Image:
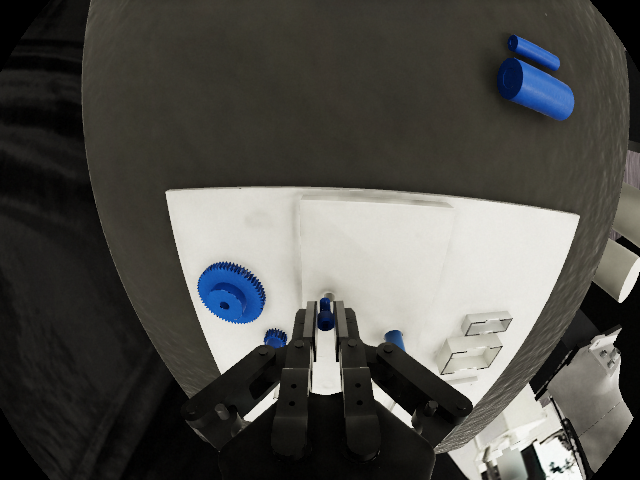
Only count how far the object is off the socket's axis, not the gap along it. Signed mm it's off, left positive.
2.9 mm

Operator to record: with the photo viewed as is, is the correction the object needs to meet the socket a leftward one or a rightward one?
Rightward

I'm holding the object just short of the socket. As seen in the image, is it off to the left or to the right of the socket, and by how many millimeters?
To the left, 2.9 mm

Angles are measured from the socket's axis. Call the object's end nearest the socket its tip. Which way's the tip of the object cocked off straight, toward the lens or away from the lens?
Away

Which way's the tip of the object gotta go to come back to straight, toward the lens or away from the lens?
Toward

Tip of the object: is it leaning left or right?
Left.

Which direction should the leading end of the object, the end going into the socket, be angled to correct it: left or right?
right
